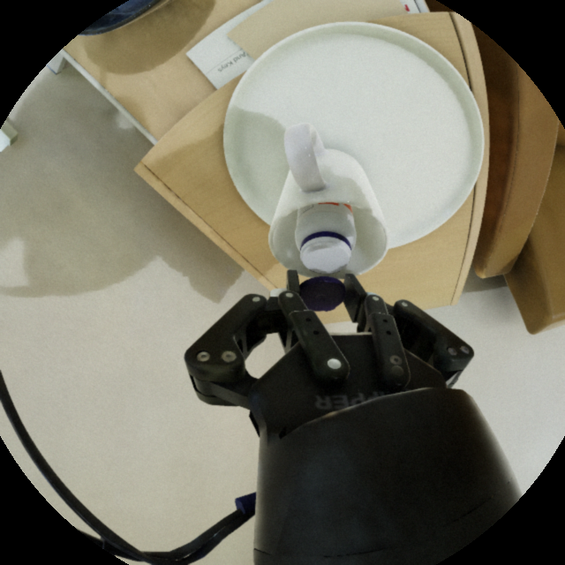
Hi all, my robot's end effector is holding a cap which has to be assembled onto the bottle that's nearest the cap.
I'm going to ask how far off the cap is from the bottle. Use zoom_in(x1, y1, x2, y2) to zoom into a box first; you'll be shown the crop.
zoom_in(280, 240, 380, 340)
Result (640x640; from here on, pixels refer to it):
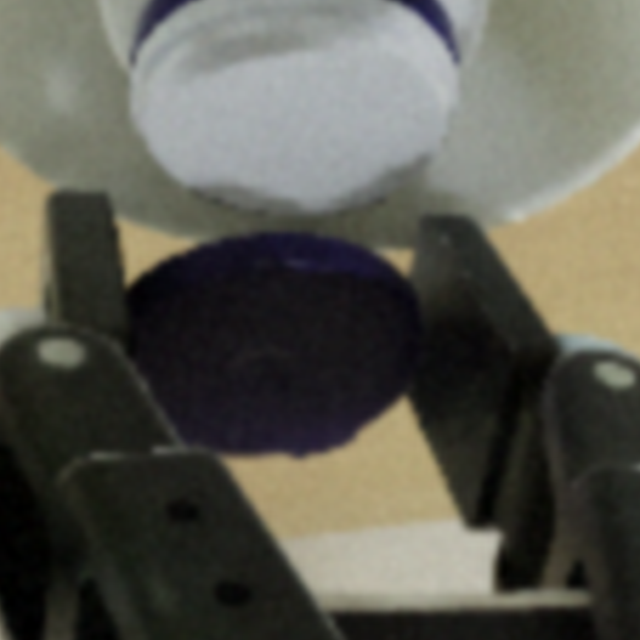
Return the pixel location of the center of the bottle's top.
(294, 131)
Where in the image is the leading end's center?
(263, 342)
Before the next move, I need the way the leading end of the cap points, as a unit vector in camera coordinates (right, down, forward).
[0.02, -0.76, 0.65]
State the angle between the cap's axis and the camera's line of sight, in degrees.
53°
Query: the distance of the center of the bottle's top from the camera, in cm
16.3 cm
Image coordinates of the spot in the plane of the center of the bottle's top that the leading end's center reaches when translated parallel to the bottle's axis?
(266, 217)
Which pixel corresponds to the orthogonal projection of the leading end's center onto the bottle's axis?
(294, 263)
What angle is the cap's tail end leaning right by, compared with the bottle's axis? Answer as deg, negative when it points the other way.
7
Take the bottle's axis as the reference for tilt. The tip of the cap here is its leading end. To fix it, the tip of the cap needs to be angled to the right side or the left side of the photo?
It needs to be angled to the right side.
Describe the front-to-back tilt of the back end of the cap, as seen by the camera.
Leaning toward the camera
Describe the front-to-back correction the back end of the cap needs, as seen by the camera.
Leaning away from the camera
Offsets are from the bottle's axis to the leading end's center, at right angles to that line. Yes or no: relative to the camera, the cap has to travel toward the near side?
Yes
